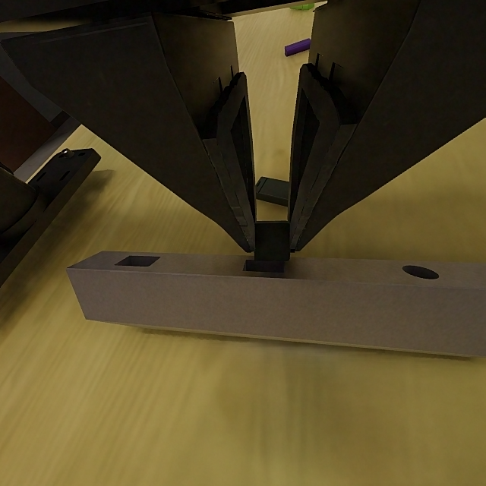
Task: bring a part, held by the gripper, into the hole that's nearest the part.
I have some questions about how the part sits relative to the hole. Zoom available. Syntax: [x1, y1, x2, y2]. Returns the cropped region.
[210, 210, 310, 310]
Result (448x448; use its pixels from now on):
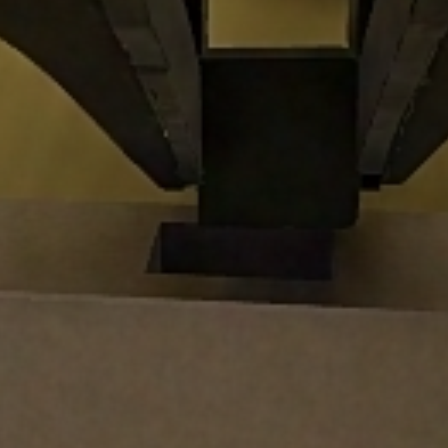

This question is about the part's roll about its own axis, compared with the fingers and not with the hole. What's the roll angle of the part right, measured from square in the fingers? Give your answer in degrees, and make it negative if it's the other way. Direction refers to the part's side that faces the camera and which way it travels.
0

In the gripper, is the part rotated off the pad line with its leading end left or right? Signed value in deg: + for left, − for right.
0

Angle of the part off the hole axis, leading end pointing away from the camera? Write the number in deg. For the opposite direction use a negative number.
-6

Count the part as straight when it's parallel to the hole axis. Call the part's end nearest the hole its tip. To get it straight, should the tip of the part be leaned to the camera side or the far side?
Lean it 6° to the far side.

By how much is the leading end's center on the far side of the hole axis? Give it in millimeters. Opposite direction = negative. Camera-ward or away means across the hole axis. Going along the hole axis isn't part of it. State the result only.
6.5

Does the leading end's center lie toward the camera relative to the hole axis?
no

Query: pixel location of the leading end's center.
(276, 215)

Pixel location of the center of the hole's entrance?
(243, 249)

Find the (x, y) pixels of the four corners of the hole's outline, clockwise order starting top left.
(159, 221), (333, 227), (340, 281), (144, 273)

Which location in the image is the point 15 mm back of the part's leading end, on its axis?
(277, 76)

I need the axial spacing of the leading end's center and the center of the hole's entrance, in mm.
0.8 mm

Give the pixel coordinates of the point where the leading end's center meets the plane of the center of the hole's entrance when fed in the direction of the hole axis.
(276, 222)
